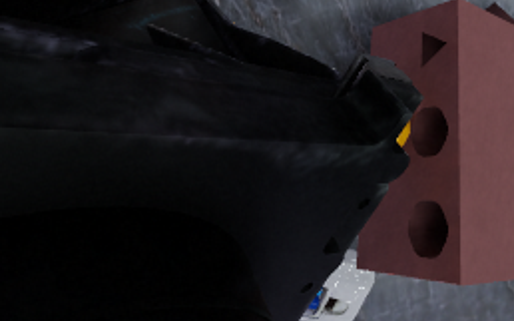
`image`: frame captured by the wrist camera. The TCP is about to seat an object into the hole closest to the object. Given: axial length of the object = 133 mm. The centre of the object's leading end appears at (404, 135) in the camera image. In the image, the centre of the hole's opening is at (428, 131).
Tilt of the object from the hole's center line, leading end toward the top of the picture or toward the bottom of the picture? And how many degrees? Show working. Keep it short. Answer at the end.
Leading end at (404, 135)
10 mm back along its center line: (381, 125)
If it were straight, that would be at (384, 132)
The difference has a component of 6.1 px toward the top of the picture
At about 2.93 px/mm, that's 6.1 / 2.93 = 2.1 mm
Its tail end leans asin(2.1 / 10) = 12° that way, so its leading end points toward the bottom of the picture
Answer: Down, 12 deg

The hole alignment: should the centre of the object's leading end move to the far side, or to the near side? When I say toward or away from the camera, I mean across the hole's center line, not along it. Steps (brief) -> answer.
Leading end at (404, 135), hole at (428, 131)
Gap along the axis ≈ 4.9 mm
Pushed straight in, it lands at (413, 137)
Its miss has a component of 13.7 px to the far side
Scale that way ≈ 1.98 px/mm
Offset = 13.7 / 1.98 = 6.9 mm
Answer: Near side

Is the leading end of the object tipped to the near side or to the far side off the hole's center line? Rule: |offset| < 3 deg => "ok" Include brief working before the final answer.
Leading end at (404, 135)
10 mm back along its center line: (381, 125)
If it were straight, that would be at (384, 132)
The difference has a component of 5.2 px to the far side
At about 1.88 px/mm, that's 5.2 / 1.88 = 2.8 mm
Its tail end leans asin(2.8 / 10) = 16° that way, so its leading end points to the near side
Answer: Near side
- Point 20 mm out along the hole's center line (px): (388, 123)
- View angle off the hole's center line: 43 deg
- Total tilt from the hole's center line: 20 deg
